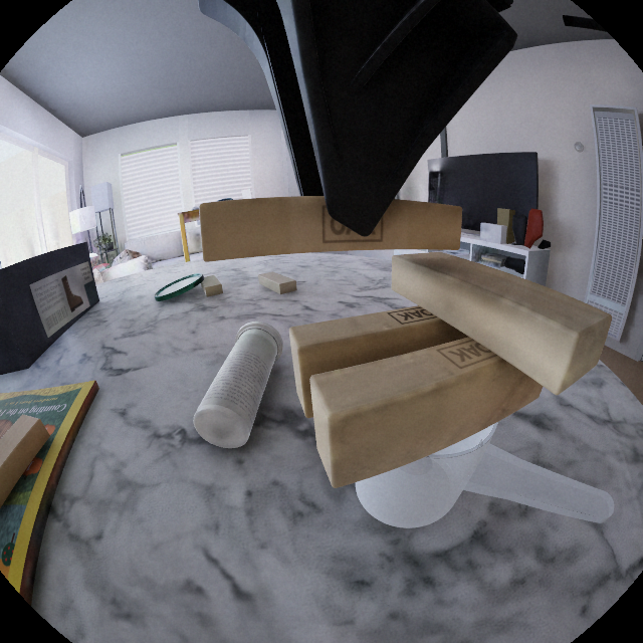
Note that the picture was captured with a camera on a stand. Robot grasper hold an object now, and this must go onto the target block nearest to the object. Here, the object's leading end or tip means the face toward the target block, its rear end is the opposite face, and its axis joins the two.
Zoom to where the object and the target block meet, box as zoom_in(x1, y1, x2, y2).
zoom_in(120, 50, 500, 430)
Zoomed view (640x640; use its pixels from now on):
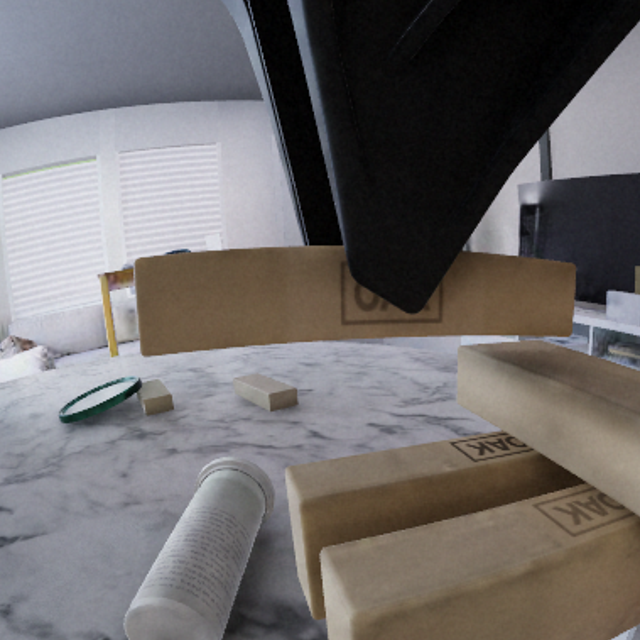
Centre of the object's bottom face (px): (366, 329)
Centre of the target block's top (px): (414, 460)
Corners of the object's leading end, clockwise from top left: (156, 338), (501, 321), (573, 338), (140, 358)
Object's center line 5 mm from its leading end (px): (366, 302)
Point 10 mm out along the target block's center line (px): (414, 404)
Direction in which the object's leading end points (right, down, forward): [0.02, 0.93, 0.37]
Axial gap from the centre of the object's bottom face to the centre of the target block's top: 21.3 mm
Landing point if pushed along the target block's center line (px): (371, 441)

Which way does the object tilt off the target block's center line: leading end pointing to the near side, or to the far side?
Near side

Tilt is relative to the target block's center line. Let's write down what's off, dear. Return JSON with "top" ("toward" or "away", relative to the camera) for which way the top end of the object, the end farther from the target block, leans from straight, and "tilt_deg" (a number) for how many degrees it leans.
{"top": "away", "tilt_deg": 1.9}

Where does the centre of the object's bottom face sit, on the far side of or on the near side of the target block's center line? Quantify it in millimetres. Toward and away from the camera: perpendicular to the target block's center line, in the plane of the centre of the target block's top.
Far side, 9.2 mm

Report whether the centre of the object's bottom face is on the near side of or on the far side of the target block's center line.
Far side

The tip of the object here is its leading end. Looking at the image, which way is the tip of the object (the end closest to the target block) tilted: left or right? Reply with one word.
left
